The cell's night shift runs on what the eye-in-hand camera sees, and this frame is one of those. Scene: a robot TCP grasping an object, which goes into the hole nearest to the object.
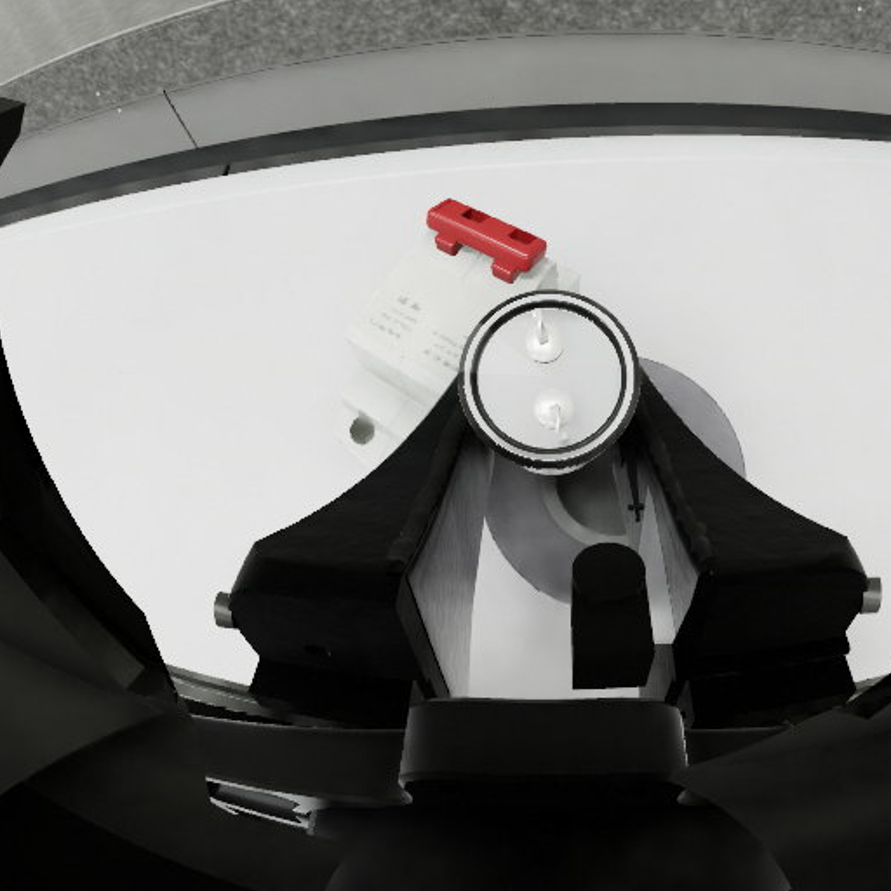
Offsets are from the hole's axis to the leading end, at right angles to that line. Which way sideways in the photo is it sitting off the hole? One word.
left

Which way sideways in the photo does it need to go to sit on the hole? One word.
right

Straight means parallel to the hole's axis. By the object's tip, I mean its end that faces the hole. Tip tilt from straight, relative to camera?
12° away from the camera.

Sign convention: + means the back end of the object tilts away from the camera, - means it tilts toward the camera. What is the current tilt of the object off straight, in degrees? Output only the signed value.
-12

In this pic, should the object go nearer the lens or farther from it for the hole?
Nearer

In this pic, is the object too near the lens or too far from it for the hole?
Too far

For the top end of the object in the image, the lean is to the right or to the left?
right

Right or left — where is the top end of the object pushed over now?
It is pushed over to the right.
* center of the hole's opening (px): (615, 475)
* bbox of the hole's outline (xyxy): [554, 418, 675, 535]
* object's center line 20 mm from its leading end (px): (550, 399)
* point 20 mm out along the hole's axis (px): (624, 454)
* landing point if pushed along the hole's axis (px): (552, 437)
